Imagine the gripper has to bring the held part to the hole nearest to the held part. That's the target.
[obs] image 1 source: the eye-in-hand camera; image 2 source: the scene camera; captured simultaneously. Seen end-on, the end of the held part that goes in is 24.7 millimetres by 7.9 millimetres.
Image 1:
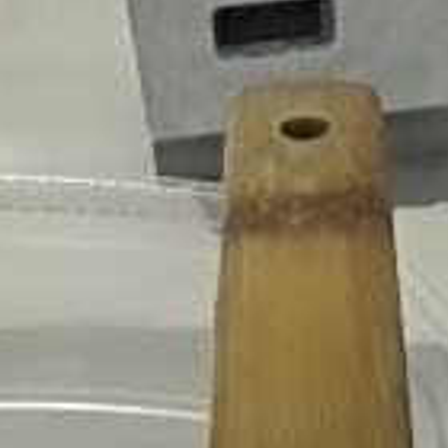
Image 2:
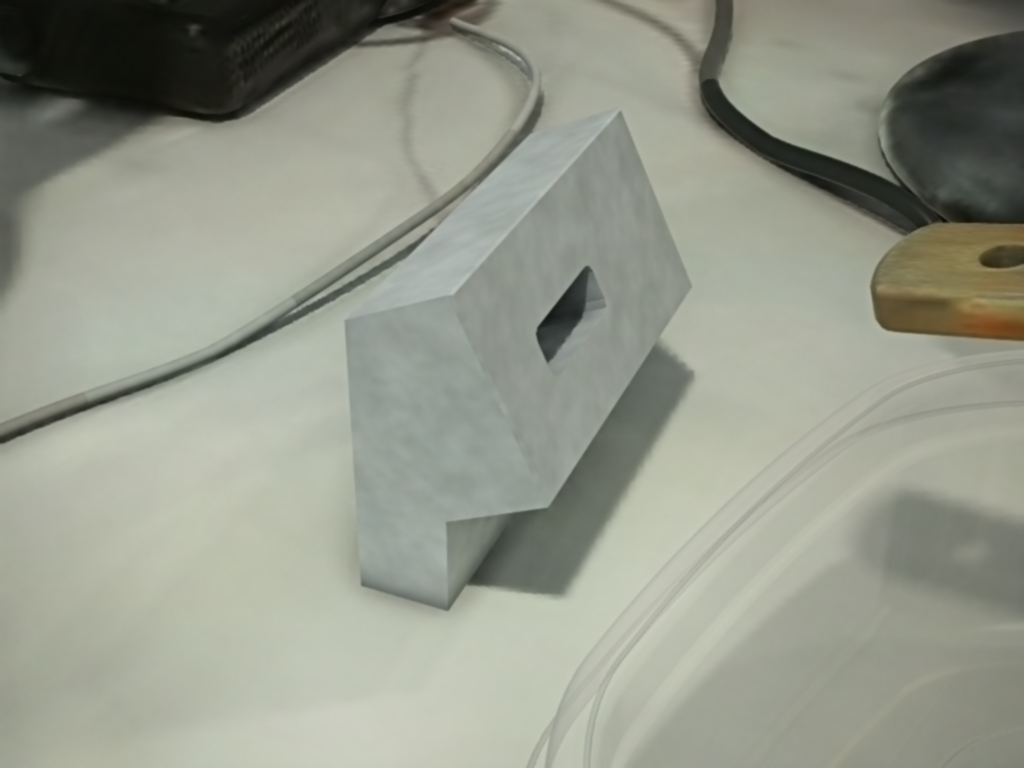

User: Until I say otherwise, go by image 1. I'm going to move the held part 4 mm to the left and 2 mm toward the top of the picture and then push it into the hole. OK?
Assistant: No. That move goes the wrong way. Swing the held part's back end 9 degrees to the right and 12 degrees toward the top of the picture, pivoting on its leading end. Move the held part 4 mm to the right and 2 mm toward the top of the picture. Then slide it straight in.
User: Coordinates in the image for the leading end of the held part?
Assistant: (304, 99)
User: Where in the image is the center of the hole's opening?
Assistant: (274, 28)
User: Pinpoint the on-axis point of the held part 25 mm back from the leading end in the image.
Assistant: (305, 173)
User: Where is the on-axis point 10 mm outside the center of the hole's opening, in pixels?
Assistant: (281, 36)
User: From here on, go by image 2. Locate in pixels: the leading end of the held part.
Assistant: (884, 274)
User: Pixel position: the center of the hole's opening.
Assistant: (572, 320)
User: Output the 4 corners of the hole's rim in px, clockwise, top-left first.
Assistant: (588, 261), (609, 308), (555, 382), (533, 332)
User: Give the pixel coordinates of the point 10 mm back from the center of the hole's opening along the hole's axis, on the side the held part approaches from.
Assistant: (622, 309)
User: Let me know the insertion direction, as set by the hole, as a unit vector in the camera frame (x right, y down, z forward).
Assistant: [-0.83, 0.16, 0.53]
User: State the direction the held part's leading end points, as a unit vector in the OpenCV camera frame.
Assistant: [-0.81, -0.10, 0.58]
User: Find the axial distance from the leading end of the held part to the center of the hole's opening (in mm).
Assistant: 57
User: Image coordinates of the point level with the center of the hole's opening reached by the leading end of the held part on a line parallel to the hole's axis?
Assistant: (569, 339)
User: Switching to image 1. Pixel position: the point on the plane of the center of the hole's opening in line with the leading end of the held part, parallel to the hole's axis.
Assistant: (259, 41)
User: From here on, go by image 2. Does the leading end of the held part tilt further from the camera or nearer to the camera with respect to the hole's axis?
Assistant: Further
